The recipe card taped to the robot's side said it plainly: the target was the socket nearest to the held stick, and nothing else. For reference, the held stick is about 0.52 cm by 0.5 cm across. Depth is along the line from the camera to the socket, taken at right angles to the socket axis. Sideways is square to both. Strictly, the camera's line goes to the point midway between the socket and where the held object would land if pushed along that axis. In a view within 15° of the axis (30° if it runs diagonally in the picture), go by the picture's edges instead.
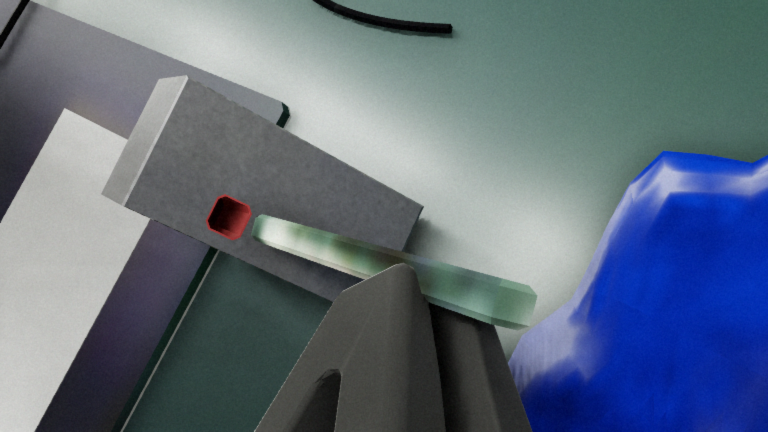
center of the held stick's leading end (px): (266, 229)
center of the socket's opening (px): (229, 217)
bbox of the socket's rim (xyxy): [208, 197, 248, 237]
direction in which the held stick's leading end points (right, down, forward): [-0.46, -0.09, 0.88]
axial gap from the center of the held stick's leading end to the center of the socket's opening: 7.8 mm
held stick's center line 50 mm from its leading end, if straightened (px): (389, 275)
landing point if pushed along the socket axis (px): (253, 224)
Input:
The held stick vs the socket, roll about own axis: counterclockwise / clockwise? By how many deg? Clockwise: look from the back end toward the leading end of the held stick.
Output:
counterclockwise, 10.7°
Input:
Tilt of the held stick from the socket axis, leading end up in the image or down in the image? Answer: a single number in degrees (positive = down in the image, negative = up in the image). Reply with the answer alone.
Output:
1.2
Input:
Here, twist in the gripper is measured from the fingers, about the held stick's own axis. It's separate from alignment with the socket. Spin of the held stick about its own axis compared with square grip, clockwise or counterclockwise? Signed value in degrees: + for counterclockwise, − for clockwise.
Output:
12.8
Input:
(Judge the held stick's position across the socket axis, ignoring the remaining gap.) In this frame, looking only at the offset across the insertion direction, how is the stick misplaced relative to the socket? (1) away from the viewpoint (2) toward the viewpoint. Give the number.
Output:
1
